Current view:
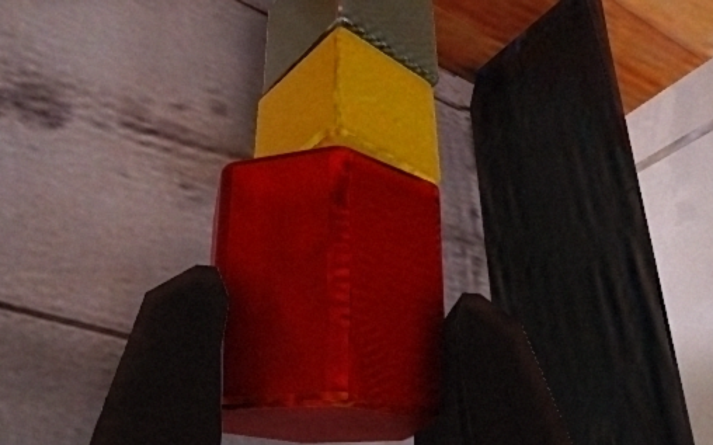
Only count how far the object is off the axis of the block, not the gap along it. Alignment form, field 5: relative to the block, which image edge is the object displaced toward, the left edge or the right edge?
Left edge

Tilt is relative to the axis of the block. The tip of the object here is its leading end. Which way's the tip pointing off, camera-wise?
Toward the camera.

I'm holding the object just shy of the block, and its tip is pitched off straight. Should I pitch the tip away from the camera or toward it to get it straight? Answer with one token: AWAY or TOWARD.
AWAY

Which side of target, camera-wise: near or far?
Near.

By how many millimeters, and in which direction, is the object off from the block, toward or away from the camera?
18 mm toward the camera

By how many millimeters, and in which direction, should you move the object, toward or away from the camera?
18 mm away from the camera
